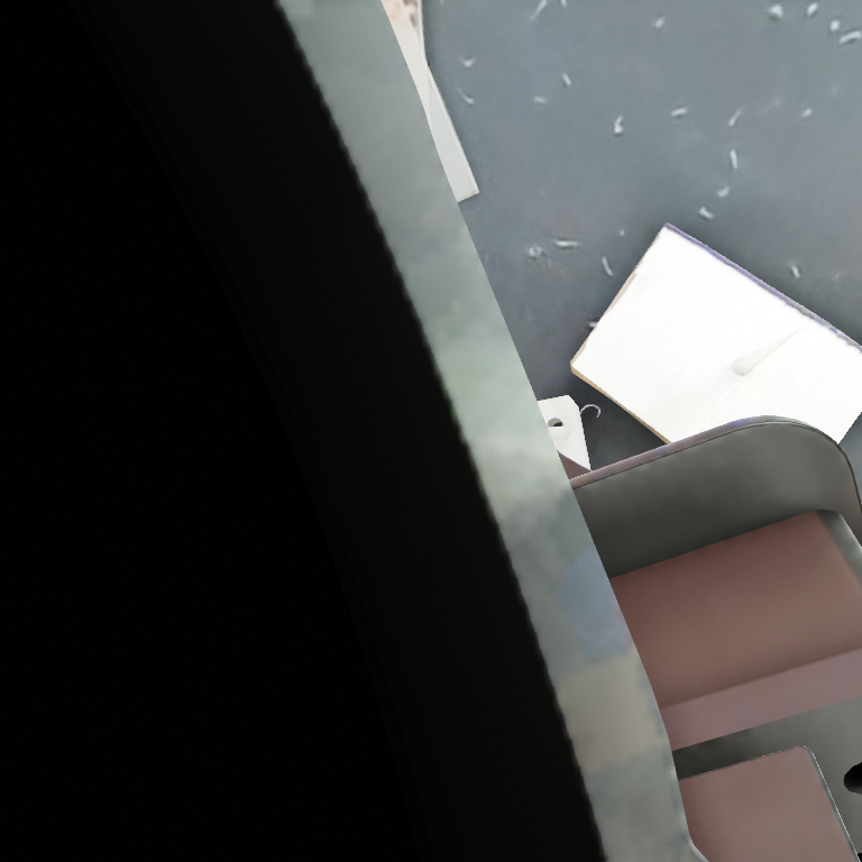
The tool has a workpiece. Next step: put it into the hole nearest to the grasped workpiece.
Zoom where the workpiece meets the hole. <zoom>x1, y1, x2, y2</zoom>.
<zoom>510, 380, 630, 500</zoom>
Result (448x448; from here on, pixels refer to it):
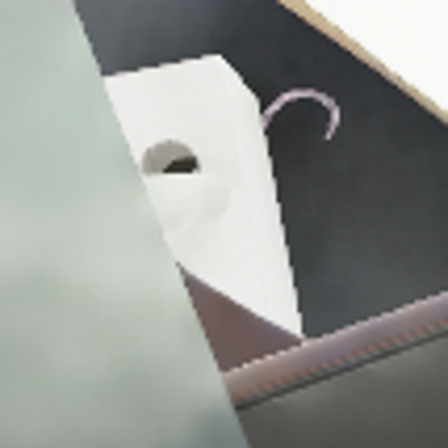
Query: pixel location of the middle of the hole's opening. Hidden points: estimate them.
[169, 172]
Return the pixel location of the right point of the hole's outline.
[201, 171]
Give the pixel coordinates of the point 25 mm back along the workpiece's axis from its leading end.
[185, 202]
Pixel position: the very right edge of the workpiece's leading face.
[230, 196]
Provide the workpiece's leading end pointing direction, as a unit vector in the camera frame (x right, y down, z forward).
[0.21, -0.02, 0.98]
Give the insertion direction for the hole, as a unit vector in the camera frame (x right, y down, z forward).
[0.24, 0.09, 0.97]
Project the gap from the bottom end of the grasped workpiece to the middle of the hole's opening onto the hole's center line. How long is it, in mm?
Hard to tell from nearly end-on: about 0 to 18 mm. A look from the side would help.
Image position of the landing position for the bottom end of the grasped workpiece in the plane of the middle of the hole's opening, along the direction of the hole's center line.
[205, 197]
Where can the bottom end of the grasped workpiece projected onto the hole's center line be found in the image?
[168, 171]
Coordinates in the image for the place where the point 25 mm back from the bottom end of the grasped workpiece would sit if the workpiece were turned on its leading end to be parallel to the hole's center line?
[176, 174]
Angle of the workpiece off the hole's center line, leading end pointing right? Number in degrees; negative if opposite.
-2
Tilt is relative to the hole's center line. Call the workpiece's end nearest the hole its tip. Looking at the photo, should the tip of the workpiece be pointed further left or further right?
It should be pointed further right.
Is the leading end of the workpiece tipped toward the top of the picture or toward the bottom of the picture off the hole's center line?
Up
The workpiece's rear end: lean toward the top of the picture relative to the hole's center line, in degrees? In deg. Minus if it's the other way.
-6
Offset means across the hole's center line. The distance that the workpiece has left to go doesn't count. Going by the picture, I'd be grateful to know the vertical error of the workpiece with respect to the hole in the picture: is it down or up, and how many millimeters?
Down, 2.6 mm
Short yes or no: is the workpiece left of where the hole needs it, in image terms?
No
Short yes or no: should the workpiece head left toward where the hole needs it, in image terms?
Yes
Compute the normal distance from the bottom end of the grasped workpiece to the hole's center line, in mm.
4.4
